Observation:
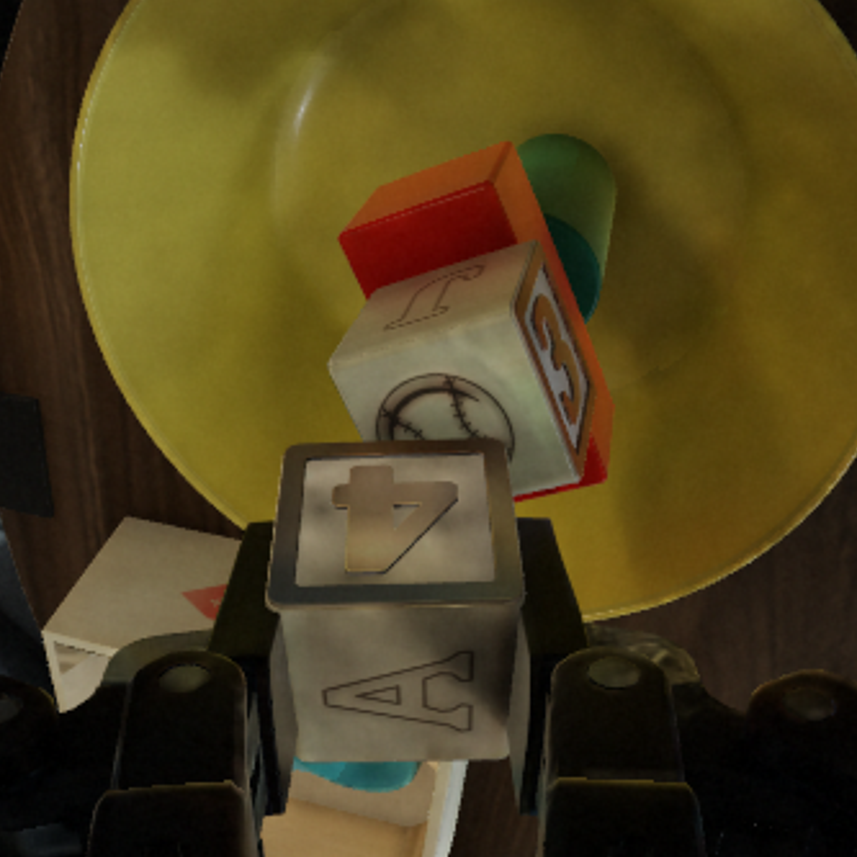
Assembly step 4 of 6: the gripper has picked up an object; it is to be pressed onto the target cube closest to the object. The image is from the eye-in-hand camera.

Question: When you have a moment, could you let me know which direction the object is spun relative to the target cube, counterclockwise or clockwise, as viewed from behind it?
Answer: Clockwise
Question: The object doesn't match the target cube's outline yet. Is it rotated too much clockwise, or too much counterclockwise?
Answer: It's rotated too much clockwise.
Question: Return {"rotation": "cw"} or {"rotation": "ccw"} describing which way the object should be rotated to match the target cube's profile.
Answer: {"rotation": "ccw"}
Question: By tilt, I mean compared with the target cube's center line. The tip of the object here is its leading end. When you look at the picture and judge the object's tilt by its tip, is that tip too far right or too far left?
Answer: The tip is too far left.
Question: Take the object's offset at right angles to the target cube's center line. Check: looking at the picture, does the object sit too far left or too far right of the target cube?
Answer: Too far left
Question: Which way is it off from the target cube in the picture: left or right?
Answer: Left
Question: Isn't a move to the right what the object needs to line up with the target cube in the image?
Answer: Yes
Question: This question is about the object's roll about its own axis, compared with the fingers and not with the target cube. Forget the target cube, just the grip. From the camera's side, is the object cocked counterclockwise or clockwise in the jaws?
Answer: counterclockwise
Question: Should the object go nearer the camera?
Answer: Yes
